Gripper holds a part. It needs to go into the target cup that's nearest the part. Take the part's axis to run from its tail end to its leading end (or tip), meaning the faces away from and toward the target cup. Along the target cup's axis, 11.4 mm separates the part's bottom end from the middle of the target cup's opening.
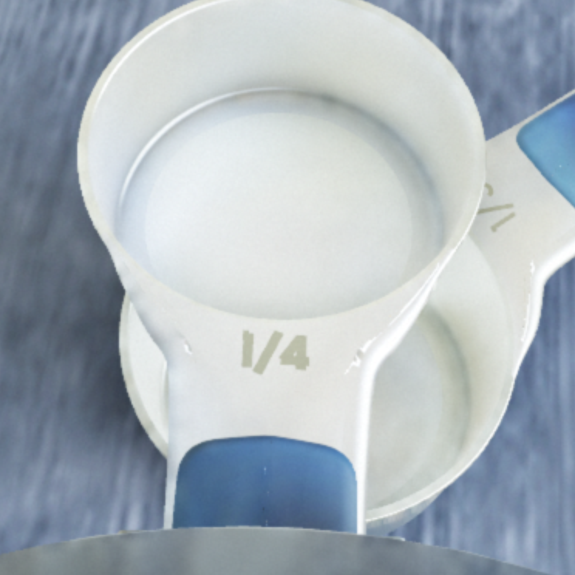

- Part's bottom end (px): (278, 225)
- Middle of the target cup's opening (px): (318, 327)
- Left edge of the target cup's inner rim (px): (128, 319)
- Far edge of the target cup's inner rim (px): (321, 163)
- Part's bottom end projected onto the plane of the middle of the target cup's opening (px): (278, 257)
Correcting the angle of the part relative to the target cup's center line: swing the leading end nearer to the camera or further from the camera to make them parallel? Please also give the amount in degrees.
Further, 1°
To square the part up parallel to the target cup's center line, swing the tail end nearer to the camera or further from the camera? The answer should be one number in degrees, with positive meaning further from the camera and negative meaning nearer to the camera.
-1
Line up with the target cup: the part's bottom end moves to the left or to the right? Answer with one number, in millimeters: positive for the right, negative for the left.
7
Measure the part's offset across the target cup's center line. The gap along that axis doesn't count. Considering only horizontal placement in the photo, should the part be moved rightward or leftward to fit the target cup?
It should be moved rightward.
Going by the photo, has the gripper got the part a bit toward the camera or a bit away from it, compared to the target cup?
A bit away from the camera, 13 mm.
